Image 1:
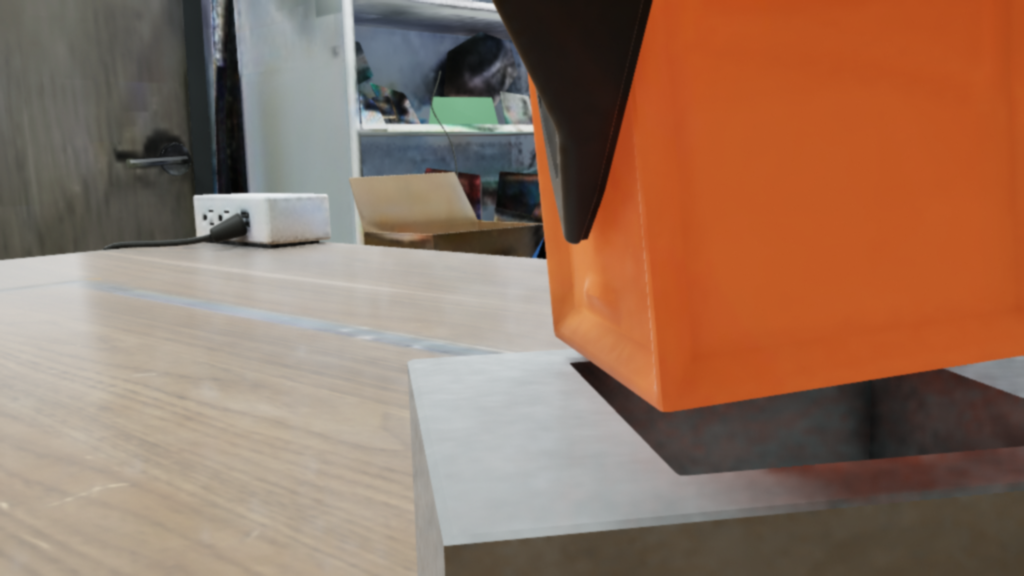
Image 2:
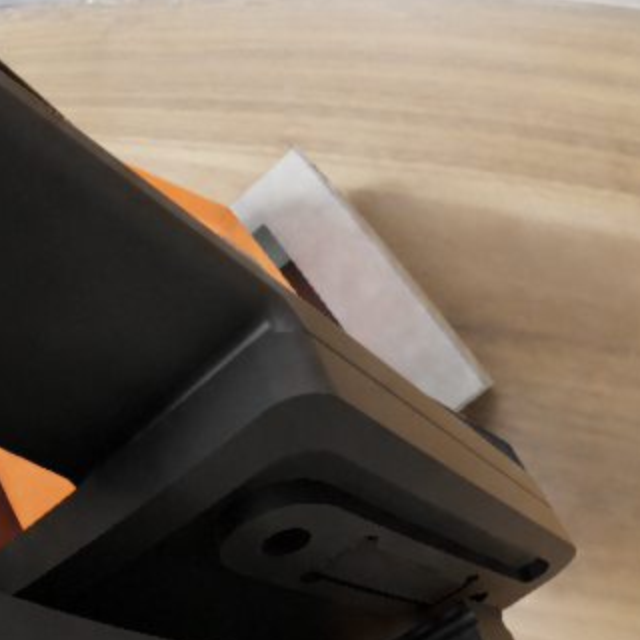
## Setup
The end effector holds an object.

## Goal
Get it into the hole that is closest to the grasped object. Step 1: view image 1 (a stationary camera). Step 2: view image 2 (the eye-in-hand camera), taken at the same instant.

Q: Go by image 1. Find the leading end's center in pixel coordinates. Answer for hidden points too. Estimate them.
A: [771, 342]
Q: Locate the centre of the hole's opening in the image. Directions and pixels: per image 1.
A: [799, 393]
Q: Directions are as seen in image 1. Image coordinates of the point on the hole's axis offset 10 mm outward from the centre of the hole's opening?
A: [800, 324]
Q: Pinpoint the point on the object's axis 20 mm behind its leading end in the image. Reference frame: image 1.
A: [762, 206]
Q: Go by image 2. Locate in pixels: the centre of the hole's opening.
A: [241, 376]
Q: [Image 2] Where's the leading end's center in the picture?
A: [213, 360]
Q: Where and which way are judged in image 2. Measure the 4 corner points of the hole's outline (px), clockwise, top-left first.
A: [114, 352], [263, 222], [395, 400], [216, 525]
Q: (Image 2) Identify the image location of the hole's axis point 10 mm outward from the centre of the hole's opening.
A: [223, 375]
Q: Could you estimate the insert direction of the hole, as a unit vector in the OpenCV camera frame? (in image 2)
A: [0.48, 0.21, 0.85]
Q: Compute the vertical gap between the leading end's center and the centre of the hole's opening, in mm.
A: 6
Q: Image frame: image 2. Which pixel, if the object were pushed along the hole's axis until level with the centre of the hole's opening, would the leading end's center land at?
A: [224, 361]
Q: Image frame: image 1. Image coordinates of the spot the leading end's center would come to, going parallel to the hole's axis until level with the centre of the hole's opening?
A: [771, 384]
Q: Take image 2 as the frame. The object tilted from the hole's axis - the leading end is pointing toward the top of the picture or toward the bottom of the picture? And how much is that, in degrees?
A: 1° up
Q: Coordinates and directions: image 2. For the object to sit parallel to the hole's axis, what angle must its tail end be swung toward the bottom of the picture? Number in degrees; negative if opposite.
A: -1
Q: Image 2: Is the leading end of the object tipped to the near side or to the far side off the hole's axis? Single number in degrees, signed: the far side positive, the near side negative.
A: -4
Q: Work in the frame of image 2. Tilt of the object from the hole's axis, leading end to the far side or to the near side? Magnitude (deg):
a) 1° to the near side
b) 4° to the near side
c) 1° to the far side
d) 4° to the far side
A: b
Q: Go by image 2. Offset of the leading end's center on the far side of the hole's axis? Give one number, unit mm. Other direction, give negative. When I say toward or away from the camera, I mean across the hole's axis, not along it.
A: 5
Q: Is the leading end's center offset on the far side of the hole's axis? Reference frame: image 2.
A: yes
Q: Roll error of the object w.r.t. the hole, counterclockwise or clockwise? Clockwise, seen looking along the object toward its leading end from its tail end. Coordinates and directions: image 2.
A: counterclockwise
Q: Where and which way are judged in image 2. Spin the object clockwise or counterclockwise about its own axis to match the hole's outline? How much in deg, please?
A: 2° clockwise
